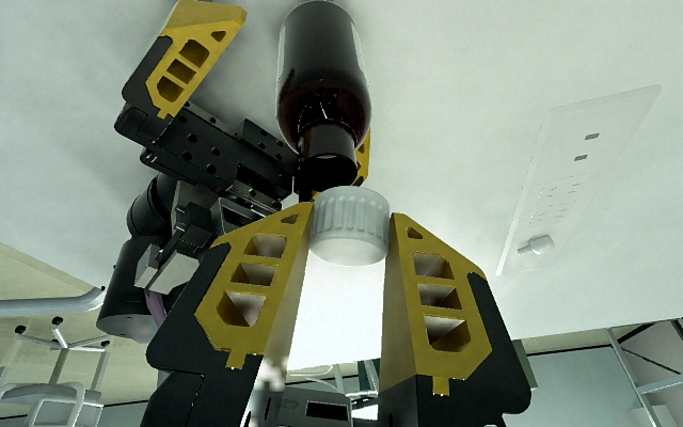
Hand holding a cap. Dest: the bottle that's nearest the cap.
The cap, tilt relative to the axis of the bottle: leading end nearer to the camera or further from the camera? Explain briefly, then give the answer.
If it were straight, the cap would be seen about 54° from end-on
It's seen about 59° from end-on
Its back end leans 59 - 54 = 5° further from the camera, so its leading end points nearer to the camera
So: nearer
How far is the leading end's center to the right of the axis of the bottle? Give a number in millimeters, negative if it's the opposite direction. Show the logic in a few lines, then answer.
Leading end at x=352, y=207, bottle at x=328, y=173
Gap along the axis ≈ 20.0 mm
Pushed straight on, it lands at x=347, y=169
Its miss has a component of 19.9 px to the right
Scale that way ≈ 2.32 px/mm
Offset = 19.9 / 2.32 = 8.6 mm
So: 8.6
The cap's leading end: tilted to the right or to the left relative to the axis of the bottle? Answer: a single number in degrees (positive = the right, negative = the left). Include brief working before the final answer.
Leading end at x=352, y=207
20 mm back along its center line: x=347, y=253
If it were straight, that would be at x=356, y=251
The difference has a component of 9.1 px to the left
At about 2.74 px/mm, that's 9.1 / 2.74 = 3.3 mm
Its back end leans asin(3.3 / 20) = 9° that way, so its leading end points to the right
So: 9
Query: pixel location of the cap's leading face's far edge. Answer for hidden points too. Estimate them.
x=353, y=225
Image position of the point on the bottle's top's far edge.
x=330, y=192
